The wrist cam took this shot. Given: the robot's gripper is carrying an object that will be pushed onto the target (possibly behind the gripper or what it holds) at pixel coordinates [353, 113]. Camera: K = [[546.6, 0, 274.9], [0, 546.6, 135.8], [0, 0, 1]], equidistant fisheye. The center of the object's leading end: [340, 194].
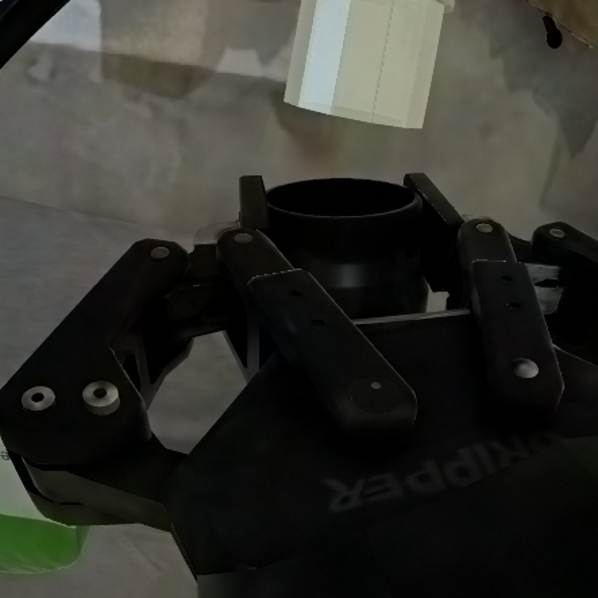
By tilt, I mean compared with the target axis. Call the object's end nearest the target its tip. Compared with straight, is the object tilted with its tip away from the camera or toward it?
It's tilted with its tip toward the camera.
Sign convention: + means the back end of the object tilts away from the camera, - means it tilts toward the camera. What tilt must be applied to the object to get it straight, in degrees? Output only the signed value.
-2
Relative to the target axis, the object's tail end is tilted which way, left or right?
right
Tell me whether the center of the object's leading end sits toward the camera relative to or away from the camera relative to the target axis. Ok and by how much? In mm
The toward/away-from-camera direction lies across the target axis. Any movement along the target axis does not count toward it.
Hard to tell from this view: somewhere between 16 mm toward and 5 mm away. A closer look or another angle would help.
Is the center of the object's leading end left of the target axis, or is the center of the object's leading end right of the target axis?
right
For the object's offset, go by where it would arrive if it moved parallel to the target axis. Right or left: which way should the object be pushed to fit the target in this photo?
It should be pushed to the left.
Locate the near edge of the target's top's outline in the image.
[351, 119]
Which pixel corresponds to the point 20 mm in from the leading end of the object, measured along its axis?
[339, 259]
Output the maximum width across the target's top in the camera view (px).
138
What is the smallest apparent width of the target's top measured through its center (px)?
11
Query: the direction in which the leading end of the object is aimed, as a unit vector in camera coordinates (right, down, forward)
[-0.03, -0.99, -0.15]
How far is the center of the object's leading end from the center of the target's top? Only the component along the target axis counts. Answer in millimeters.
23 mm
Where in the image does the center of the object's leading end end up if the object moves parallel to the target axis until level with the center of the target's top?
[355, 116]
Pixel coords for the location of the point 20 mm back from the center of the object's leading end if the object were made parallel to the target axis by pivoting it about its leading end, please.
[326, 259]
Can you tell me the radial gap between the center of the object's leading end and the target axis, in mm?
7
